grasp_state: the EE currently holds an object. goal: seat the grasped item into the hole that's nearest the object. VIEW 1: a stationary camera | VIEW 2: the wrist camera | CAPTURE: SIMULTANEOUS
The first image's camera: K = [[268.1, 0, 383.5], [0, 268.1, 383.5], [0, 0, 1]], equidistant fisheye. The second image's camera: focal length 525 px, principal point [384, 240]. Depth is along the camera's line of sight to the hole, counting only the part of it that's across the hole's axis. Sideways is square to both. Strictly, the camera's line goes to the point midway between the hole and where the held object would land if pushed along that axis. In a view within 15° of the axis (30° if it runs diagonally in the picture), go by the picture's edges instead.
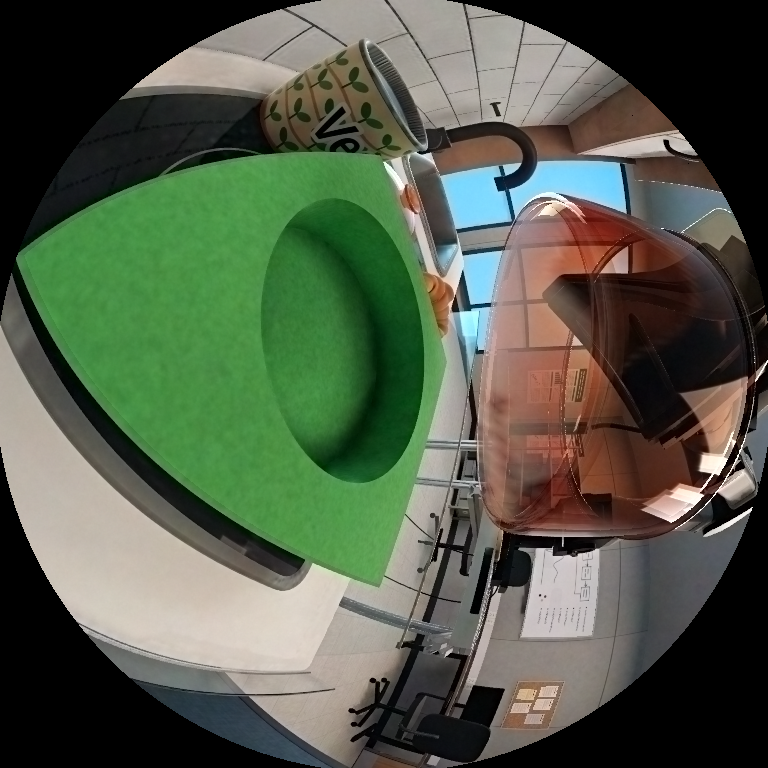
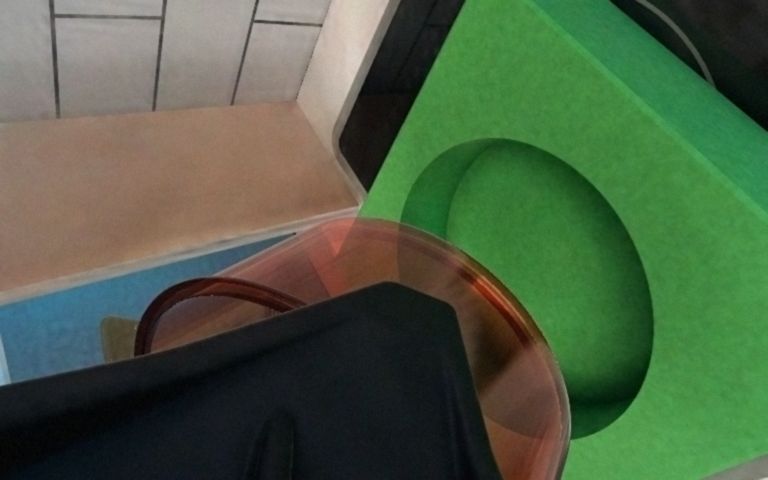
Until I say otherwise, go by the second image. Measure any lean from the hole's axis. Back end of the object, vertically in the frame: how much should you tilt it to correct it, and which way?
16.0°, up
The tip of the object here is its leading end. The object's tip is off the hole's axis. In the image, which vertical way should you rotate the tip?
Down
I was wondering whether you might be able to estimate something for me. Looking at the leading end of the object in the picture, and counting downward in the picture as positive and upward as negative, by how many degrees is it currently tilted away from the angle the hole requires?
-16.0°
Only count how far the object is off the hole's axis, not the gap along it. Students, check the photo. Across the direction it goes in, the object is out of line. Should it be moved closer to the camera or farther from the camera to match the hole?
Closer
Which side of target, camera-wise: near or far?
Far.
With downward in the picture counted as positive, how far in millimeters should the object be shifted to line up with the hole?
-7.4 mm
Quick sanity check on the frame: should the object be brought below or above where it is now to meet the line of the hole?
Above
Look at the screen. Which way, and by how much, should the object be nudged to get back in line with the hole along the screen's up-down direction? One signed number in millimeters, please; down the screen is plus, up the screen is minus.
-7.4 mm
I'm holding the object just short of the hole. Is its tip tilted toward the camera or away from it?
Away from the camera.
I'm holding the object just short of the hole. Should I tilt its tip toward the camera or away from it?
Toward the camera.
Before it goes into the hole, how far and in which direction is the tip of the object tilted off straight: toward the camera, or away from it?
10.7° away from the camera
